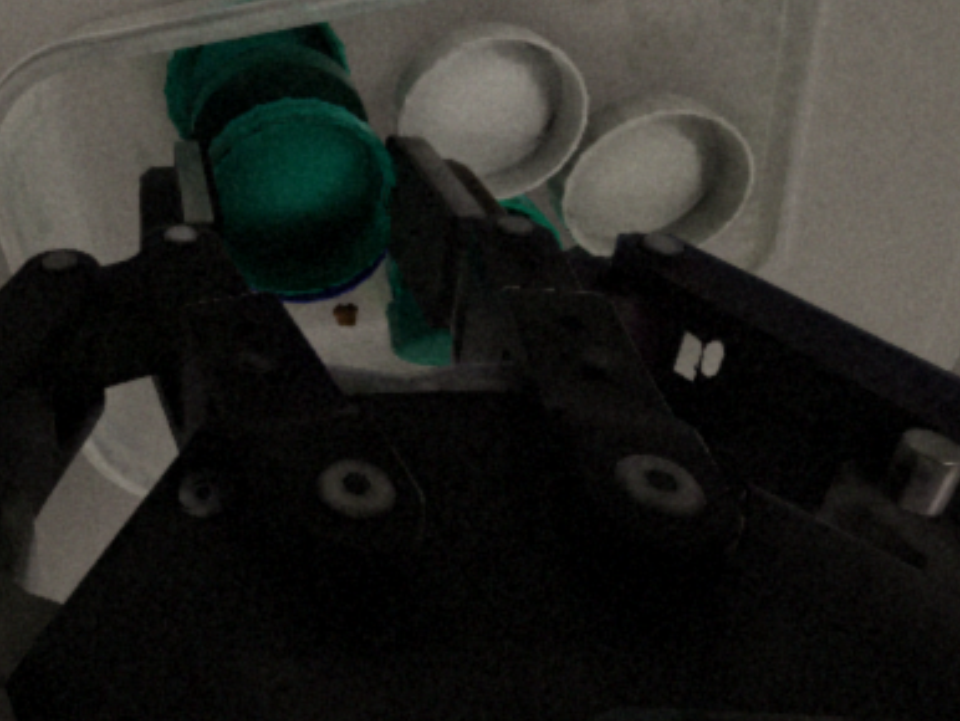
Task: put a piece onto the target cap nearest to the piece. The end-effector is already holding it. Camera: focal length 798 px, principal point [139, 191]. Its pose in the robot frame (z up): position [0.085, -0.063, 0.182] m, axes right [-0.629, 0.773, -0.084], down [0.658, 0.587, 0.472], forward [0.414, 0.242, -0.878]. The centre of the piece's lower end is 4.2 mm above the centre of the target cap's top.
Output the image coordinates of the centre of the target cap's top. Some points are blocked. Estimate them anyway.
[279, 146]
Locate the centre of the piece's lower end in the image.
[289, 183]
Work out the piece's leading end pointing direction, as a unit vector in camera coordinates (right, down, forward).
[0.00, -0.45, 0.89]
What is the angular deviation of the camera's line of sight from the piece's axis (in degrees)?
28 degrees
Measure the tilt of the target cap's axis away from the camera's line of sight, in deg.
25 degrees
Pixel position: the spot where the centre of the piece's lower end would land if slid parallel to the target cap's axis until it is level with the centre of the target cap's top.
[288, 174]
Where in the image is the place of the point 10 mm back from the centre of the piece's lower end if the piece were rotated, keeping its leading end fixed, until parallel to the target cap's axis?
[293, 207]
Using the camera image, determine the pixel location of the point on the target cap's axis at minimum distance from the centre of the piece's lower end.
[281, 155]
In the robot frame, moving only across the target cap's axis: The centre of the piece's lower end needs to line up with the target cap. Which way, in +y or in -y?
-y
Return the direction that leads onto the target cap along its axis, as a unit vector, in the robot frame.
[0.00, 0.00, -1.00]
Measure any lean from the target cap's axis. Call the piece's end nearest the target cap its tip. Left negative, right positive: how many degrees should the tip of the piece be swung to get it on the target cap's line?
5°
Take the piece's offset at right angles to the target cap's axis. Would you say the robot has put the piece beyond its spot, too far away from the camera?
Yes
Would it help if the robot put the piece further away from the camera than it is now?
No
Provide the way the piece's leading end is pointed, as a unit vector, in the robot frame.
[0.07, -0.05, -1.00]
